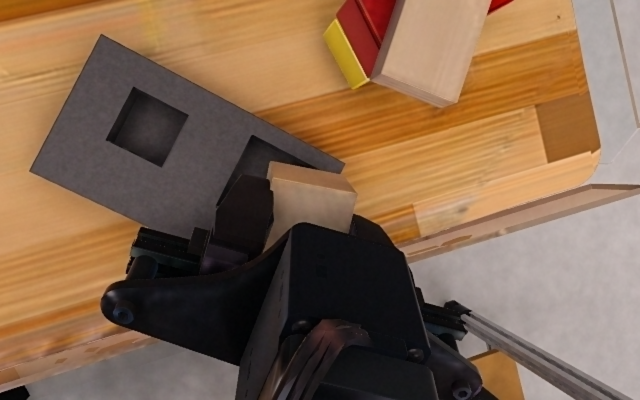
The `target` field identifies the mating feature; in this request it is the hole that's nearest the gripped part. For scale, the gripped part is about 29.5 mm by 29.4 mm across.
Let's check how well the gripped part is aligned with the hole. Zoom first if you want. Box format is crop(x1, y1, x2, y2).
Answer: crop(140, 40, 450, 350)
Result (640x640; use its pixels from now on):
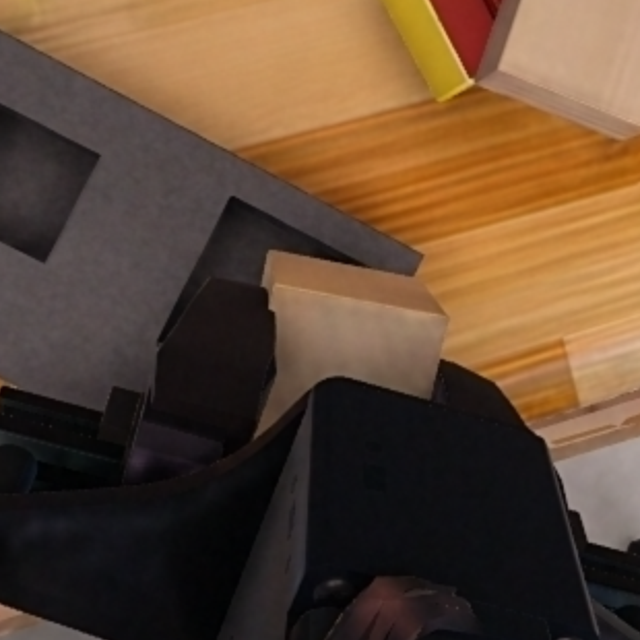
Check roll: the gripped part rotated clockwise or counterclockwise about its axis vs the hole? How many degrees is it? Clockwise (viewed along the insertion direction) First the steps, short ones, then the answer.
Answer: Across its leading end, its midline runs from (252, 324) to (404, 352)
Matched to the hole, that would run from (260, 303) to (396, 372)
So it's rolled about 16° counterclockwise
So: Counterclockwise, 16°
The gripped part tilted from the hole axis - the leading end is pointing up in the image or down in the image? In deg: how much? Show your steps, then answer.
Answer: Leading end at (329, 338)
20 mm back along its center line: (339, 369)
If it were straight, that would be at (346, 345)
The difference has a component of 23.8 px down in the image
At about 5.8 px/mm, that's 23.8 / 5.8 = 4.1 mm
Its rear end leans asin(4.1 / 20) = 12° that way, so its leading end points up in the image
So: Up, 12°
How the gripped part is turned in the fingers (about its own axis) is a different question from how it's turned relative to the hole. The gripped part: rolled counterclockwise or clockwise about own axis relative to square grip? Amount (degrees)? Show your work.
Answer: Across its leading end, its midline runs from (252, 324) to (404, 352)
Square in the fingers, that would run from (254, 316) to (402, 359)
So it's rolled about 6° counterclockwise
So: Counterclockwise, 6°
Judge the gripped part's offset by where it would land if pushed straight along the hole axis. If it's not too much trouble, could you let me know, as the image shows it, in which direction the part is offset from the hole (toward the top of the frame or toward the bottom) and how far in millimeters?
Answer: Toward the bottom of the frame, 5.6 mm
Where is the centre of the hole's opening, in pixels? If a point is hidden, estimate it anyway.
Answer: (268, 308)
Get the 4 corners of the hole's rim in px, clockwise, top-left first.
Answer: (231, 194), (378, 271), (304, 419), (154, 345)
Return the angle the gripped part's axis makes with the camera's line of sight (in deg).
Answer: 16°
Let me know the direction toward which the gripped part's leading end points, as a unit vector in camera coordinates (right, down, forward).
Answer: [-0.12, -0.26, 0.96]
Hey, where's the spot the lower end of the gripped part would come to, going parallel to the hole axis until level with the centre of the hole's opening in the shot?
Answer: (323, 335)
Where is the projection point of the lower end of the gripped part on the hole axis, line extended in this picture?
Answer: (272, 309)
